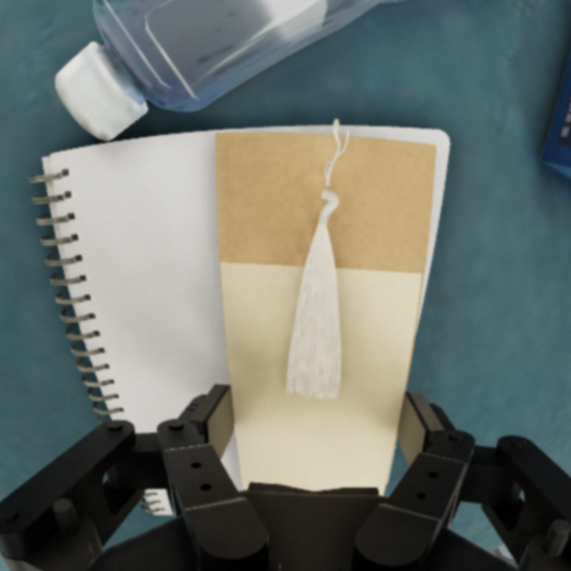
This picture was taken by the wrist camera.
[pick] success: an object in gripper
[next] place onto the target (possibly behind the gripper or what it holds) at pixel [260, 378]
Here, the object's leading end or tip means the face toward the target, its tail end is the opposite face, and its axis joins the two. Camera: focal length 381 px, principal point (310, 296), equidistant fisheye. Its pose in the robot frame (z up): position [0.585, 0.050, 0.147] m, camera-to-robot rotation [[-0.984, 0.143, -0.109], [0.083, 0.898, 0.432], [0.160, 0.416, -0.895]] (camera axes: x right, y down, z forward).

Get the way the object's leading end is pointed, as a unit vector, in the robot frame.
[-0.20, 0.07, -0.98]

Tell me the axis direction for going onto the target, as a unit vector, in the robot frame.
[0.00, 0.00, -1.00]

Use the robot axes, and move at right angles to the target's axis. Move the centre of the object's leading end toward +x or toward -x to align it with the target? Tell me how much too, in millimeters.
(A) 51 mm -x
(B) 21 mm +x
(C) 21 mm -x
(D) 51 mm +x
B

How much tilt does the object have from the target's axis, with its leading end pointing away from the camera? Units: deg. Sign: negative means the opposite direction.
+4

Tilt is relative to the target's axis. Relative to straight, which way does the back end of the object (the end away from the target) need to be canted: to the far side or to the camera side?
Far side

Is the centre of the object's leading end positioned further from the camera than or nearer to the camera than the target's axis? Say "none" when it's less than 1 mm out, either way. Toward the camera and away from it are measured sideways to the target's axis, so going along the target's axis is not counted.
further

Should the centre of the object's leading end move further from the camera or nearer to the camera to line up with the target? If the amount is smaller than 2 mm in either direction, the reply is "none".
nearer

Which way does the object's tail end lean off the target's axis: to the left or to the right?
left

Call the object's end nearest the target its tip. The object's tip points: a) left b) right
b
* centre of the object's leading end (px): (316, 408)
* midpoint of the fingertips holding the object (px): (317, 411)
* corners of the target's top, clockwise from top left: (48, 144), (448, 131), (388, 494), (152, 514)
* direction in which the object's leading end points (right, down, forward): [0.05, -0.37, 0.93]
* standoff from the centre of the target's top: 23 mm
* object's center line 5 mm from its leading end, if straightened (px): (319, 416)
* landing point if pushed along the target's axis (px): (307, 375)
